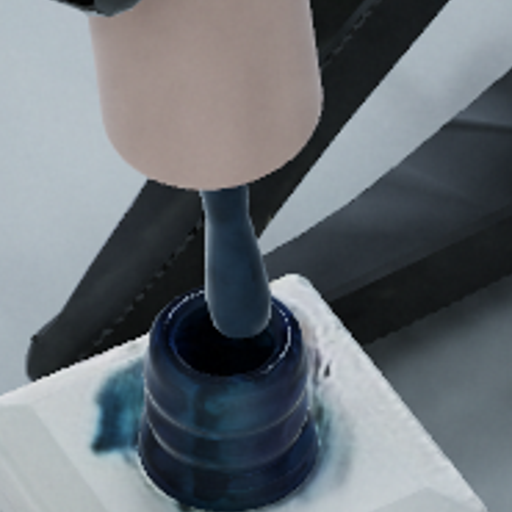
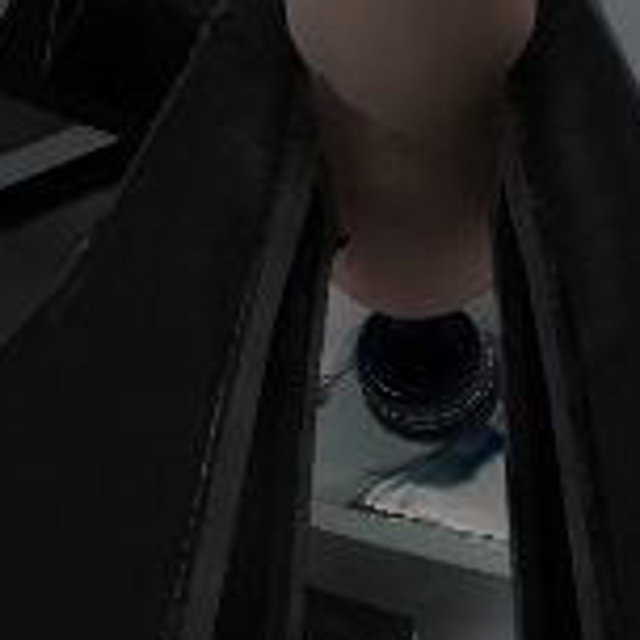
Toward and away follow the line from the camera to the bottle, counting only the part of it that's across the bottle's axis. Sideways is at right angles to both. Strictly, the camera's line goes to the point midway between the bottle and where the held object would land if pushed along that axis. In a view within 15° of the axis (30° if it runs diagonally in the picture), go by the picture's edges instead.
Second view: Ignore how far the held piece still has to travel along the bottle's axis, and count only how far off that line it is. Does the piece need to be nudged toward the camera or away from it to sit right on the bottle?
Toward it
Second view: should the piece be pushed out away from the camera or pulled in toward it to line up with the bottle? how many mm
pulled in toward the camera, 1.8 mm
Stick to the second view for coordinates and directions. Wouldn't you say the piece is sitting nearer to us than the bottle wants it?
No
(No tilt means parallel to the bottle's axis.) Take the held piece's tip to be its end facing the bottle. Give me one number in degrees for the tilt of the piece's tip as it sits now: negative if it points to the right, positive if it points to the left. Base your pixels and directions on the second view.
+6°
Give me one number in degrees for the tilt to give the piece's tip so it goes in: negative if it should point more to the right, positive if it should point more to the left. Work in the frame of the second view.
-6°
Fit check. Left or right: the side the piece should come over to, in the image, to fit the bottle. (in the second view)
Left
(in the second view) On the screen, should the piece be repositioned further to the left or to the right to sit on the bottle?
It should be repositioned further to the left.
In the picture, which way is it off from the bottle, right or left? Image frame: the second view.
right
